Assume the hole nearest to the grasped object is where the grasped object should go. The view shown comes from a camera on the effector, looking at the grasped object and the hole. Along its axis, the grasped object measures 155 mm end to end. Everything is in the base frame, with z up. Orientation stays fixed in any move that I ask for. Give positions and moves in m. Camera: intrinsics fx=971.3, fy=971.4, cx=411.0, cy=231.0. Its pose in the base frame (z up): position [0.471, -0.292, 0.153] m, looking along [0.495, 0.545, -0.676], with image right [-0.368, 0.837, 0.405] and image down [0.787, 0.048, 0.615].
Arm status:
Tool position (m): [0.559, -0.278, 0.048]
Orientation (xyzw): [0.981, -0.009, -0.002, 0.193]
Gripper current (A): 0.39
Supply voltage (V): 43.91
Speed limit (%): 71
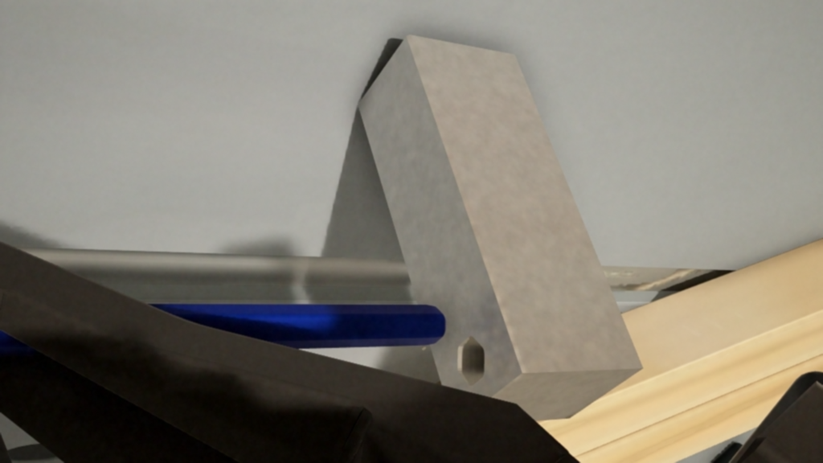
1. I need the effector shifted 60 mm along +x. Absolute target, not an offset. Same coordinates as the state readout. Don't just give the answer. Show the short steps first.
Now at [0.559, -0.278, 0.048]
Move by [0.060, 0.000, 0.000]
x: 0.559 + 0.060 = 0.619
y: -0.278 + 0.000 = -0.278
z: 0.048 + 0.000 = 0.048
Answer: [0.619, -0.278, 0.048]

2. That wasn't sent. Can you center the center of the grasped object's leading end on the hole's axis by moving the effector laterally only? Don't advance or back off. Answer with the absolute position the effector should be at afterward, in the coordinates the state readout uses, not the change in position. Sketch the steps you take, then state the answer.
Now at [0.559, -0.278, 0.048]
Move by [0.003, 0.000, 0.005]
x: 0.559 + 0.003 = 0.562
y: -0.278 + 0.000 = -0.278
z: 0.048 + 0.005 = 0.053
Answer: [0.562, -0.278, 0.053]

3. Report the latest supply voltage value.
43.91 V
